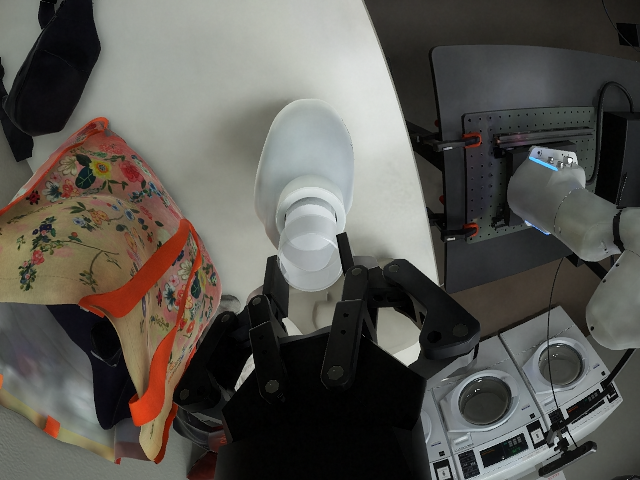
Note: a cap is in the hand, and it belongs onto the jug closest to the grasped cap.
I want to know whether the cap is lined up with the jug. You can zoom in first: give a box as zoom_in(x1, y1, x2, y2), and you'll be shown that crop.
zoom_in(260, 180, 360, 280)
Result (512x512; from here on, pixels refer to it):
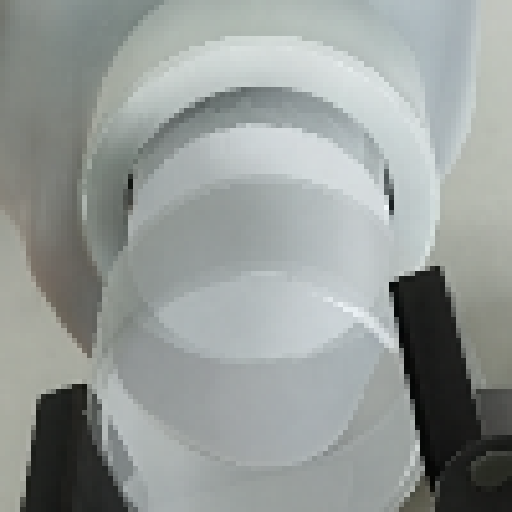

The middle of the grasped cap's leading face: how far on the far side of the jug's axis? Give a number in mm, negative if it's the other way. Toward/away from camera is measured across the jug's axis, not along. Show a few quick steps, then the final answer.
Leading end at (264, 330), jug at (259, 247)
Gap along the axis ≈ 23.7 mm
Pushed straight on, it lands at (260, 247)
Its miss has a component of 0.3 px nearer to the camera
Scale that way ≈ 5.89 px/mm
Offset = 0.3 / 5.89 = 0.1 mm
Final answer: -0.1

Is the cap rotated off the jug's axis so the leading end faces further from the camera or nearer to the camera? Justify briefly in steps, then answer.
If it were straight, the cap would be seen about 31° from end-on
It's seen about 28° from end-on
Its rear end leans 31 - 28 = 3° nearer to the camera, so its leading end points further from the camera
Final answer: further

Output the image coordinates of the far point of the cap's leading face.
(271, 471)

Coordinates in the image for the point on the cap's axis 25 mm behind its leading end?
(262, 426)

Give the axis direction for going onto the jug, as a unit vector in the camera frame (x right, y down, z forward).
[-0.05, -0.51, 0.86]

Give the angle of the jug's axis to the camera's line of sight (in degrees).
28°

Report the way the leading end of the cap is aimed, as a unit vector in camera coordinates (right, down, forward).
[-0.01, -0.46, 0.89]

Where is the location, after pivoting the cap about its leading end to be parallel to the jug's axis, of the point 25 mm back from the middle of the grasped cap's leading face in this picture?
(269, 437)

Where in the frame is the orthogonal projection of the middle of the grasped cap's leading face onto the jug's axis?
(263, 330)
